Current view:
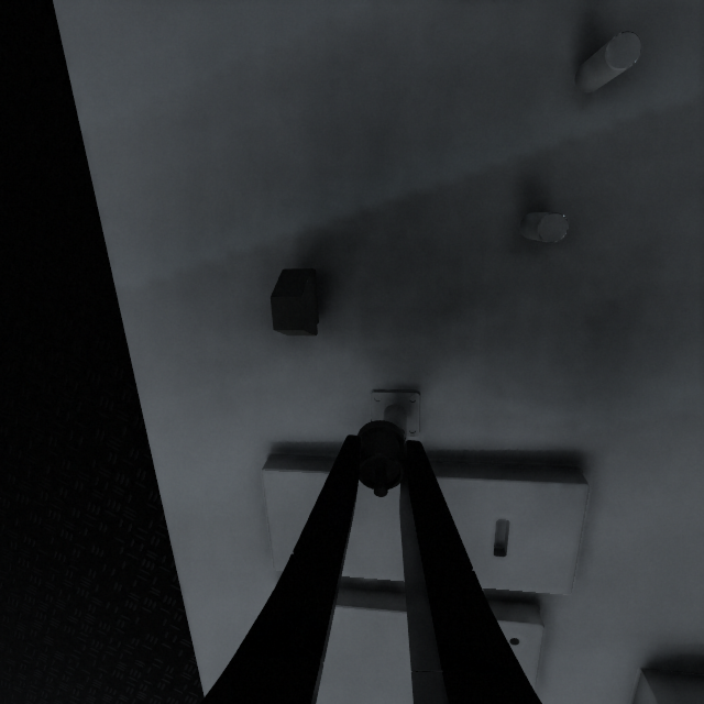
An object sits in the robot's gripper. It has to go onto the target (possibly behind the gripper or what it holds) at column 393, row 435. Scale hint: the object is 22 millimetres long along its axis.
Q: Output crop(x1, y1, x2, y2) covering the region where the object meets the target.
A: crop(320, 410, 460, 550)
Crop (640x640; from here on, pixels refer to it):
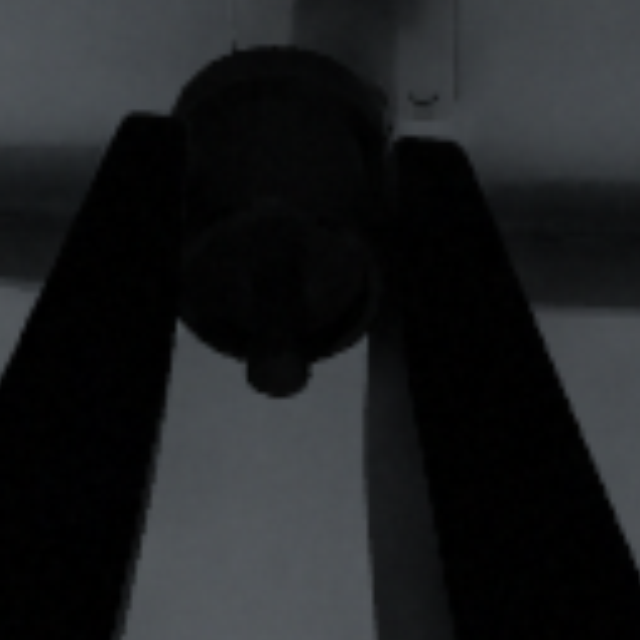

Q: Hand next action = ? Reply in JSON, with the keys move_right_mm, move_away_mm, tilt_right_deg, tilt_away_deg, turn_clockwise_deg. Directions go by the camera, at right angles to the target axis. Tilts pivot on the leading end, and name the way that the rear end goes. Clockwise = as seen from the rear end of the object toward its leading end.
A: {"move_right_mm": 4.1, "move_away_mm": 2.6, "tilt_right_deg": -5, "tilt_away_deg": -8, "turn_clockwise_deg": 0}
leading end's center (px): (276,130)
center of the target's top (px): (337,115)
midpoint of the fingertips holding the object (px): (265,159)
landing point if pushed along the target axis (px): (283,77)
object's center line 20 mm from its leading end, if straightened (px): (252,309)
